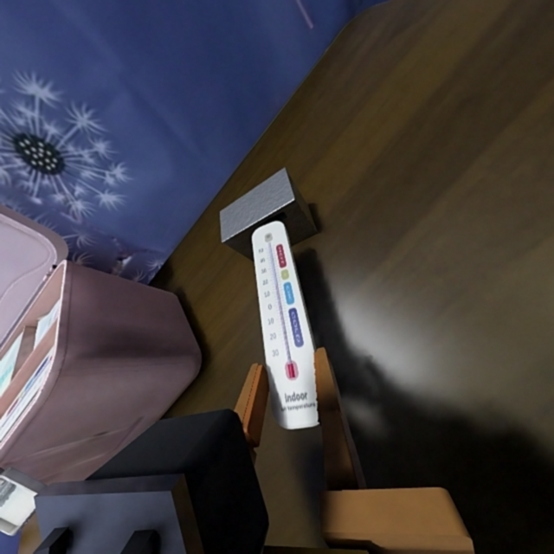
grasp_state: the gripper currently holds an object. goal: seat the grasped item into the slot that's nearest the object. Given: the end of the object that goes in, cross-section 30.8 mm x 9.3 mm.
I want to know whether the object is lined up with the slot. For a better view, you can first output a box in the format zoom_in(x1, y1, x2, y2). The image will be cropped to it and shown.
zoom_in(160, 180, 370, 390)
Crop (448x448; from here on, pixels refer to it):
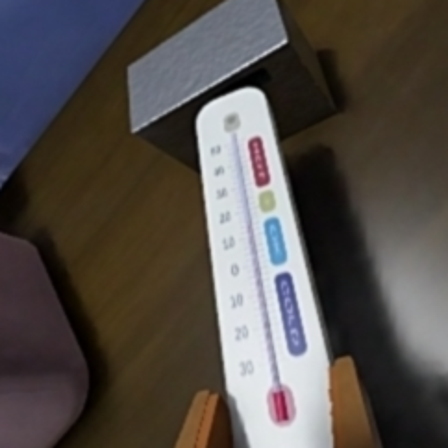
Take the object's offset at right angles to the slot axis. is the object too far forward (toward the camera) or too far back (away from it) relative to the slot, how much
too far forward, 7 mm
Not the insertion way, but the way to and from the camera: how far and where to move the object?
7 mm farther from the camera
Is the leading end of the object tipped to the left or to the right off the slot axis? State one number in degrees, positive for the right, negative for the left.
1
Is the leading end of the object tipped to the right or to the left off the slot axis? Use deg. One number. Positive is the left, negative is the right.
-1
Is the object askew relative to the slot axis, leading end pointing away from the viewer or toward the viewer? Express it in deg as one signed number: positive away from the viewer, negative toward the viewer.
4
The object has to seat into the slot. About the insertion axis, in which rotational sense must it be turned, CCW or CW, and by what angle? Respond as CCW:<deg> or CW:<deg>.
CCW:10
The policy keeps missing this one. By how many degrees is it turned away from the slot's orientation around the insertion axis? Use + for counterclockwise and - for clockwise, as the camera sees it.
-10°
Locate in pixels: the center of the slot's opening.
(237,90)
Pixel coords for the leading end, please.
(230,100)
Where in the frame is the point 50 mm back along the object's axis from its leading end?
(248,199)
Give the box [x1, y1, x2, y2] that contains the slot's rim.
[204, 67, 271, 110]
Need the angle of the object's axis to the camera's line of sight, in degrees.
45 degrees
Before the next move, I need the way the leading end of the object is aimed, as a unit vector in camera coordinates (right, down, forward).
[-0.15, -0.85, 0.51]
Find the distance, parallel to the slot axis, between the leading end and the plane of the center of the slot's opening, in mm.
11 mm
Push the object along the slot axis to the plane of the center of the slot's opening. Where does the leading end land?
(226,80)
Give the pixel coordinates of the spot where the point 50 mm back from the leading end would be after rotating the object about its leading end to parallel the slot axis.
(251,204)
